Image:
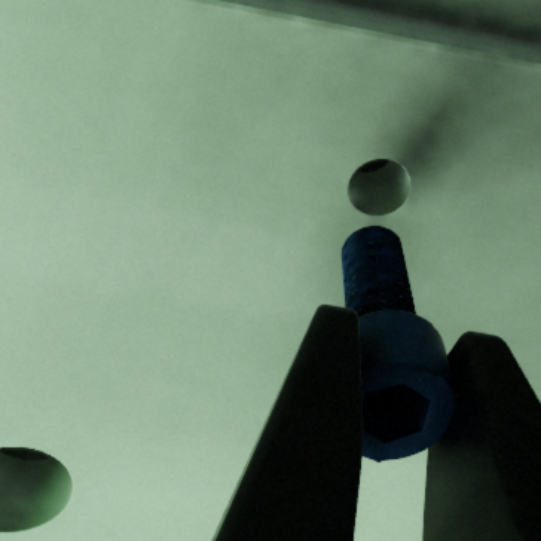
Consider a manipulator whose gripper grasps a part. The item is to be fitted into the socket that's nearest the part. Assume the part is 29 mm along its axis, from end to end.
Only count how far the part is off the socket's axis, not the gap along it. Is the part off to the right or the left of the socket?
It's off to the left.
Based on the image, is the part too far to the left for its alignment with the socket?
Yes
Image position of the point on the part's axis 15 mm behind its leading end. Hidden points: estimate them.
(381, 323)
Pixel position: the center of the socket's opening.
(379, 188)
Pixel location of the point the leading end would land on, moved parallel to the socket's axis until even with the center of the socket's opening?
(362, 212)
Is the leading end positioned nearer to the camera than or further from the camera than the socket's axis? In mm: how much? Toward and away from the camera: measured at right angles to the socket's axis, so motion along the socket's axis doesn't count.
further, 3 mm
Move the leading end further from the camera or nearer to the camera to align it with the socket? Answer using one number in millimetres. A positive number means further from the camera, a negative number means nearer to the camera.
-3
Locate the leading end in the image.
(371, 249)
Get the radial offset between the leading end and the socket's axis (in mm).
5 mm
